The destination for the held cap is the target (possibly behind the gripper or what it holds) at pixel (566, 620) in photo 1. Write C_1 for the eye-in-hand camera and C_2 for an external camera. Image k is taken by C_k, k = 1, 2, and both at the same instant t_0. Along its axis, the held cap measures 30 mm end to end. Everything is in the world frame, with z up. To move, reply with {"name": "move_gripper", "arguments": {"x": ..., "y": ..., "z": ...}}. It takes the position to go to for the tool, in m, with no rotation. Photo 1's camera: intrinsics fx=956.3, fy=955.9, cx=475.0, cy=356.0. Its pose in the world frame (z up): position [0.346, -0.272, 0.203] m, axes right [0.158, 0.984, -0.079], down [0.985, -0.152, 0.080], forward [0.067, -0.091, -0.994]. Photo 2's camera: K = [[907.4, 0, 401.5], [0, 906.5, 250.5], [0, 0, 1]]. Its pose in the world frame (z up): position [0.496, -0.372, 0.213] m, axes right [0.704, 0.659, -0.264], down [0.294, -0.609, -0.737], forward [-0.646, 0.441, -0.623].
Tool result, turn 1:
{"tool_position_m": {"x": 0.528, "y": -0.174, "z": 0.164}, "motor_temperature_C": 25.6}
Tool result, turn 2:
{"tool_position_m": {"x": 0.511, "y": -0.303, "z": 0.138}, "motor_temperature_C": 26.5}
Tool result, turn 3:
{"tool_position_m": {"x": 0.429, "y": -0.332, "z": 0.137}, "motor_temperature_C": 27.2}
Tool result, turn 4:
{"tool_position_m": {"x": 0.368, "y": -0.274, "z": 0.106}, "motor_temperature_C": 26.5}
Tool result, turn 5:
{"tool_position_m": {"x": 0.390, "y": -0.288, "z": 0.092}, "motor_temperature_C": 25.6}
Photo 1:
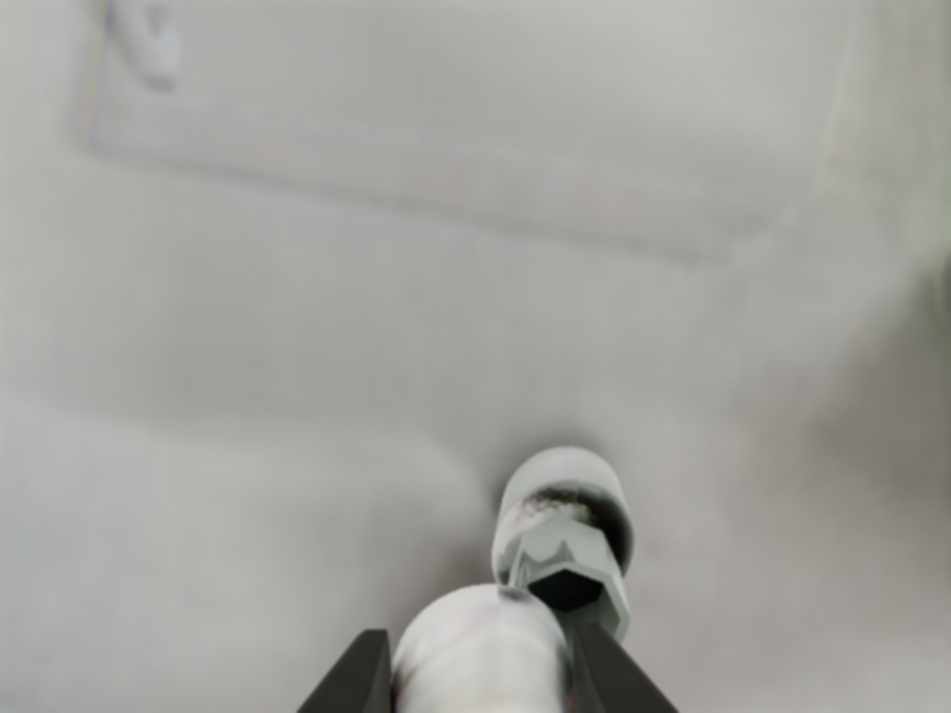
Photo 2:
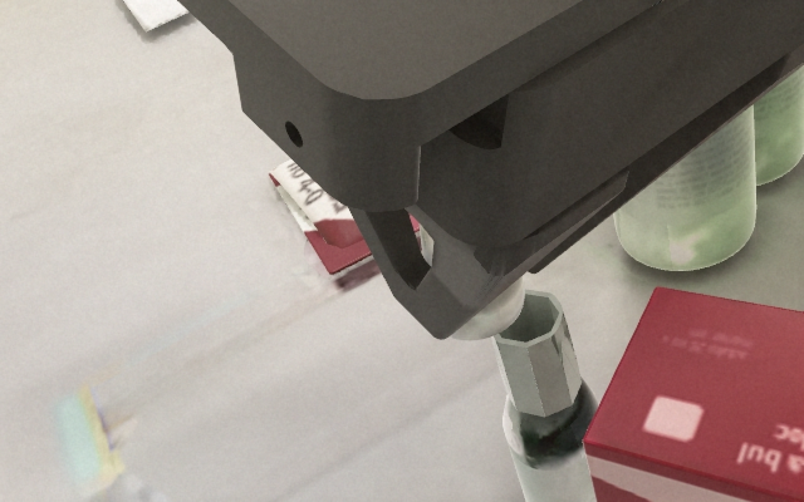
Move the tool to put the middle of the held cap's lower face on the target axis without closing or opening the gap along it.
{"name": "move_gripper", "arguments": {"x": 0.391, "y": -0.277, "z": 0.092}}
